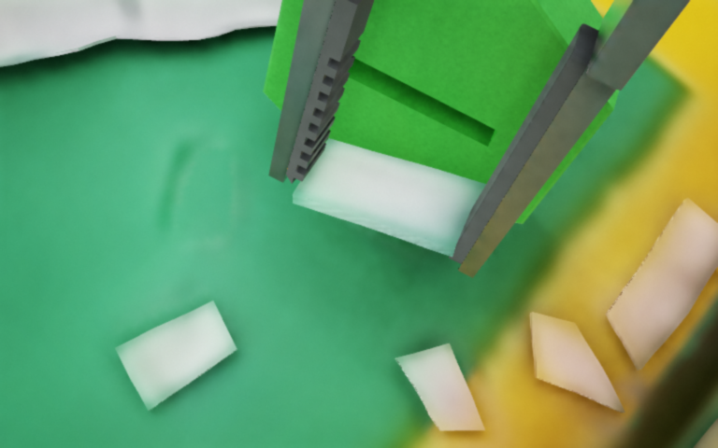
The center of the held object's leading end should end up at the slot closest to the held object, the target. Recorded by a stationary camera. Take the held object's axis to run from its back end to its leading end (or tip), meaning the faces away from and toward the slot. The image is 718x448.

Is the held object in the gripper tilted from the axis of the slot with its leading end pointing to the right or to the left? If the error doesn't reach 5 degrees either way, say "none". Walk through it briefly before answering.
Leading end at (406, 163)
20 mm back along its center line: (374, 223)
If it were straight, that would be at (373, 224)
The difference has a component of 0.1 px to the right
At about 4.7 px/mm, that's 0.1 / 4.7 = 0.0 mm
Its back end leans asin(0.0 / 20) = 0° that way
So: none
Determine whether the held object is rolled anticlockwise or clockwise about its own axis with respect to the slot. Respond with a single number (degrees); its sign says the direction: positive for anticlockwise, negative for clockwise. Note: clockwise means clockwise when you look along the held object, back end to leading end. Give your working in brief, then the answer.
Across its leading end, its midline runs from (330, 139) to (485, 188)
Matched to the slot, that would run from (332, 126) to (479, 200)
So it's rolled about 13° anticlockwise
So: +13
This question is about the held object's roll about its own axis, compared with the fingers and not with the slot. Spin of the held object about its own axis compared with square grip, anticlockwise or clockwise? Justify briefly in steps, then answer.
Across its leading end, its midline runs from (330, 139) to (485, 188)
Square in the fingers, that would run from (332, 128) to (480, 199)
So it's rolled about 12° anticlockwise
So: Anticlockwise
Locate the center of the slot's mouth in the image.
(418, 101)
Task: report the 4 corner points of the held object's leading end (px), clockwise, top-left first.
(330, 134), (486, 183), (484, 193), (330, 144)
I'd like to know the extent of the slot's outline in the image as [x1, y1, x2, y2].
[341, 54, 498, 147]
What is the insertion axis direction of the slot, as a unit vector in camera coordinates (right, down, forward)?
[0.38, -0.70, 0.60]
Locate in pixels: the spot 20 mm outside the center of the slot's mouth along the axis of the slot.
(389, 152)
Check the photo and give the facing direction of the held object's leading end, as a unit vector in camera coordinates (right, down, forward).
[0.37, -0.69, 0.62]
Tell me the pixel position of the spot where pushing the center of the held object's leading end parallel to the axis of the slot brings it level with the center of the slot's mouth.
(434, 108)
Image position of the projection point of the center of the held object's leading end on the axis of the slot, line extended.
(388, 155)
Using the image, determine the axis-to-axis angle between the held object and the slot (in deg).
1 degree
